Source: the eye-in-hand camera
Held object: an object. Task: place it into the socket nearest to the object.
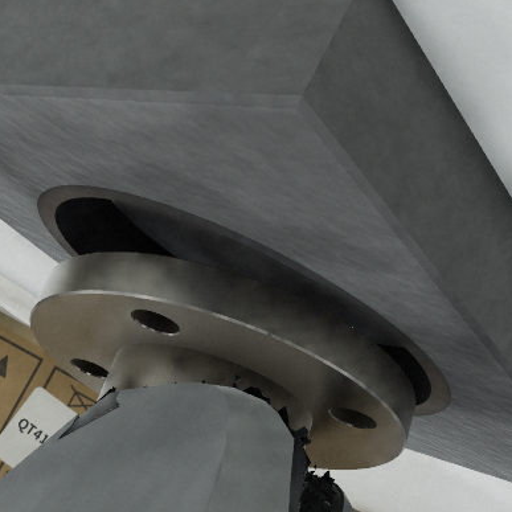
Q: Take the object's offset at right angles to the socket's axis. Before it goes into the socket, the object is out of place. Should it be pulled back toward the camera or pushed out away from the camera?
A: Pushed out
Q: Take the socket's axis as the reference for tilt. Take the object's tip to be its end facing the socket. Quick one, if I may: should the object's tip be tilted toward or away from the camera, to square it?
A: Toward
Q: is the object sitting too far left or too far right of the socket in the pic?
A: too far right
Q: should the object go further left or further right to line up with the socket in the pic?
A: further left
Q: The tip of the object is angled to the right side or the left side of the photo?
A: It is angled to the left side.
